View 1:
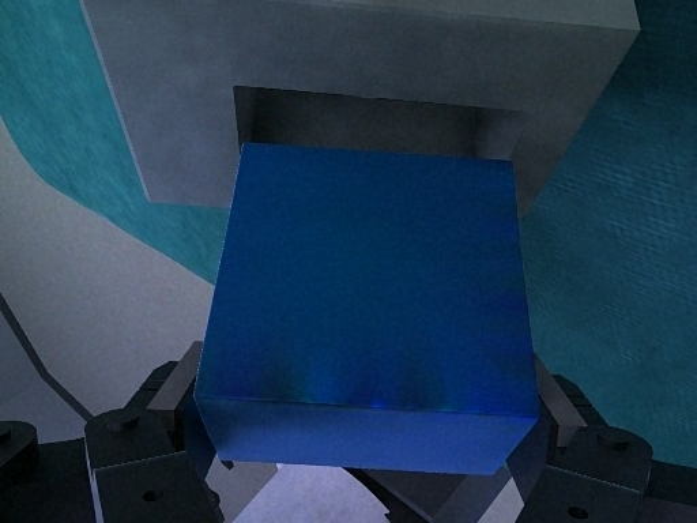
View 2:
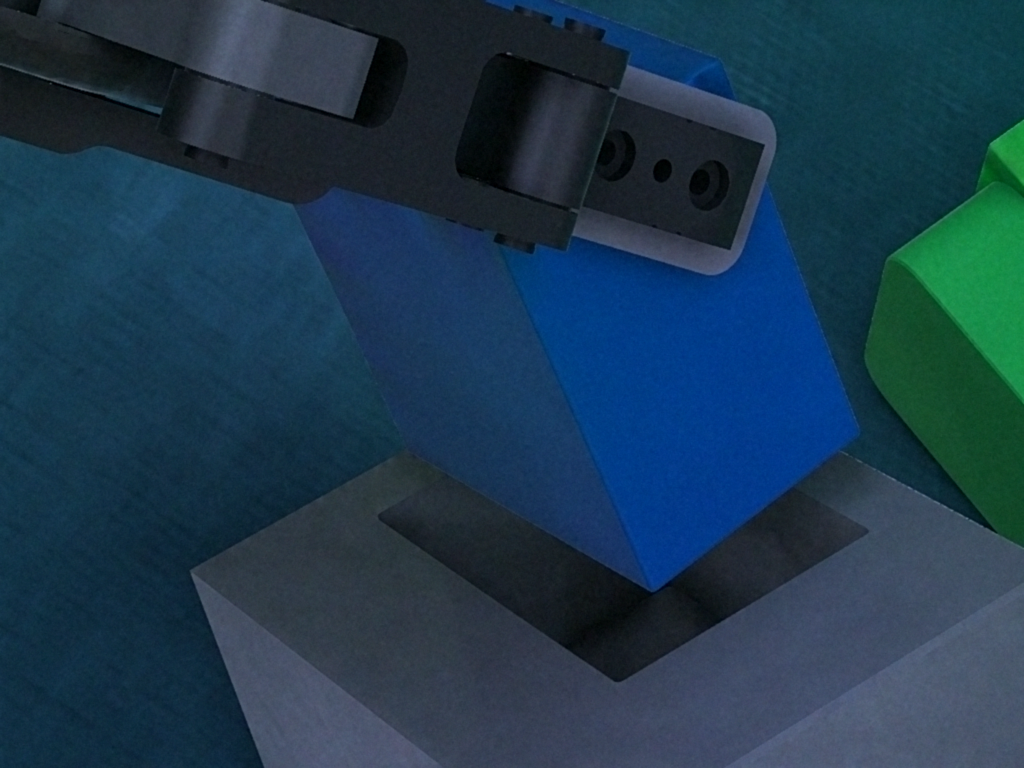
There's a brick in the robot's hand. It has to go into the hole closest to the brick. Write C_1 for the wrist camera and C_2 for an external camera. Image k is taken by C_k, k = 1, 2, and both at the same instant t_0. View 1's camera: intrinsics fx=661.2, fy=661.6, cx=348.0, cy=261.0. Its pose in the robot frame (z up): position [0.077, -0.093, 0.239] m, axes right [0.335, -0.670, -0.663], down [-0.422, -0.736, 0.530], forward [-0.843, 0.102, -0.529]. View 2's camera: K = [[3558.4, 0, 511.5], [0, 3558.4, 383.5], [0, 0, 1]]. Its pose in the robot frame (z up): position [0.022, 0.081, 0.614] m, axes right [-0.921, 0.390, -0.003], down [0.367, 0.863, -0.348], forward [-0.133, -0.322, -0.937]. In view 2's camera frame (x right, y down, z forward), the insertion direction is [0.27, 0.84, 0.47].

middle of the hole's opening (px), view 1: (373, 155)
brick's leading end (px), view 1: (372, 201)
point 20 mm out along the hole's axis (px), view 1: (371, 222)
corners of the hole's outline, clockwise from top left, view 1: (232, 84), (532, 111), (482, 210), (243, 191)
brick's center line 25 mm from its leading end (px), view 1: (370, 284)
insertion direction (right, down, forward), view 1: [0.04, -0.89, 0.46]
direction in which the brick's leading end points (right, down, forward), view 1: [0.04, -0.83, 0.55]
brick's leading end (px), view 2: (626, 444)
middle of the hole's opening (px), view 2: (612, 523)
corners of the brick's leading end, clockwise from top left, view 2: (405, 452), (601, 309), (863, 434), (653, 595)
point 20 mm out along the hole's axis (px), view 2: (576, 406)
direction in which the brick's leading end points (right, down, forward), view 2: [0.35, 0.78, 0.52]
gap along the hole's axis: 10.0 mm
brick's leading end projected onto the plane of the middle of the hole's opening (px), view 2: (643, 502)
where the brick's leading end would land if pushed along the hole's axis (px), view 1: (373, 169)

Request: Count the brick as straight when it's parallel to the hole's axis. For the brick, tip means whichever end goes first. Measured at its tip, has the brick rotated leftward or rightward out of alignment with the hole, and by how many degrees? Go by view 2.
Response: Rightward, 5°

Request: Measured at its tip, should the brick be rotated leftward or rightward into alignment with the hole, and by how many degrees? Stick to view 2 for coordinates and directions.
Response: Leftward, 5°

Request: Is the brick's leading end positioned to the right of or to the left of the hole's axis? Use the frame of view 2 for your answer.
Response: right

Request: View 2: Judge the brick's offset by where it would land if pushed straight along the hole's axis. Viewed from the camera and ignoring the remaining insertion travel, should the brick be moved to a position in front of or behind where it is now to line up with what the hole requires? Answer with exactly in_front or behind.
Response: in_front

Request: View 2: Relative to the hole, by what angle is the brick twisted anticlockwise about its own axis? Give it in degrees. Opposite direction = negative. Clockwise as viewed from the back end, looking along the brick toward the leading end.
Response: 2

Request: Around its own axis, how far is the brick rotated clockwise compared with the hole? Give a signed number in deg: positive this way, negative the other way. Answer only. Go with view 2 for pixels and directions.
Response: -2

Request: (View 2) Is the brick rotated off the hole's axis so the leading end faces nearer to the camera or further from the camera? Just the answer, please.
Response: further

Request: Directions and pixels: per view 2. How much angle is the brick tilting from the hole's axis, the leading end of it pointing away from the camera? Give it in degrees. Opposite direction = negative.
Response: 3
